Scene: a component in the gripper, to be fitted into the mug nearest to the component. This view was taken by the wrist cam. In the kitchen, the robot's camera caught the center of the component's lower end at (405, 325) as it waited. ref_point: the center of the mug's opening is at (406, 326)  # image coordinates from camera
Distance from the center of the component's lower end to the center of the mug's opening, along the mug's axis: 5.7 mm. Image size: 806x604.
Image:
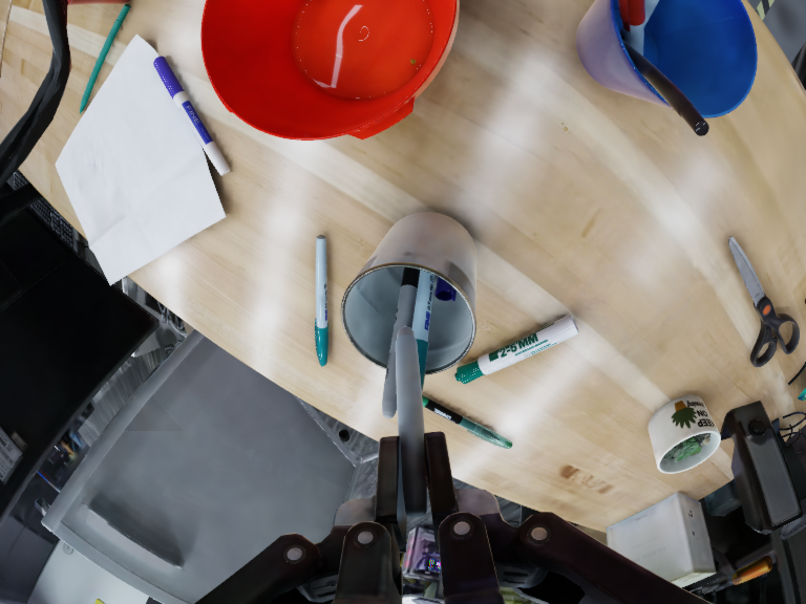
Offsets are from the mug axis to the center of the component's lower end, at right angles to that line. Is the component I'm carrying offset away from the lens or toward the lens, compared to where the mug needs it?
It's offset toward the lens.
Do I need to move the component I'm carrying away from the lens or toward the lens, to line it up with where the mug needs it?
I need to move it away from the lens.
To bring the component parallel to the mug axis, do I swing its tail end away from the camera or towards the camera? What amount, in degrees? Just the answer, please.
5° away
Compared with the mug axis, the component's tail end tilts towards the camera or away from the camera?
Towards
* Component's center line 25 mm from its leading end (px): (407, 357)
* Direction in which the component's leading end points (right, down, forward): [-0.03, -0.52, 0.85]
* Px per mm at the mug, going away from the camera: 1.5
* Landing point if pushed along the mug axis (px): (407, 319)
